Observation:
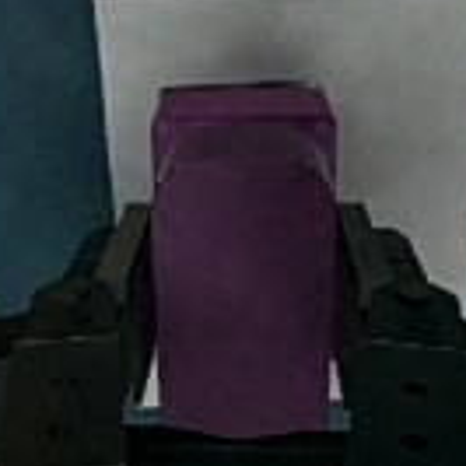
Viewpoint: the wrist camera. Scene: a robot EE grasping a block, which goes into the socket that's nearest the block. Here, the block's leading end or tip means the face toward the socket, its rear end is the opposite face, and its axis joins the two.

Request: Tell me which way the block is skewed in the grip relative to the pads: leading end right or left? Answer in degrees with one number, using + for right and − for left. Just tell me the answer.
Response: 0
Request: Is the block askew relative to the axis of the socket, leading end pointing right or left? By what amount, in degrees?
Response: Right, 4°
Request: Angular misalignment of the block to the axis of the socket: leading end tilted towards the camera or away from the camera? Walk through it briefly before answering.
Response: If it were straight, the block would be seen about 31° from end-on
It's seen about 24° from end-on
Its rear end leans 31 - 24 = 7° towards the camera, so its leading end points away from the camera
Final answer: Away
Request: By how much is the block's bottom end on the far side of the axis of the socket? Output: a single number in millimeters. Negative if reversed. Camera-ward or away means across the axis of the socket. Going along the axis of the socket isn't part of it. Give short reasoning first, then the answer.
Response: Leading end at (244, 241), socket at (243, 228)
Gap along the axis ≈ 5.2 mm
Pushed straight in, it lands at (242, 228)
Its miss has a component of 0.3 px towards the camera
Scale that way ≈ 4.17 px/mm
Offset = 0.3 / 4.17 = 0.1 mm
Final answer: -0.1
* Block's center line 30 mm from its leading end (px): (243, 313)
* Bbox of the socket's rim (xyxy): [155, 78, 325, 354]
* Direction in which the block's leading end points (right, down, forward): [0.08, -0.33, 0.94]
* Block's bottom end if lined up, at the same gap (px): (245, 241)
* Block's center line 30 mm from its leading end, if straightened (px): (257, 332)
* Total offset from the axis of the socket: 0.2 mm
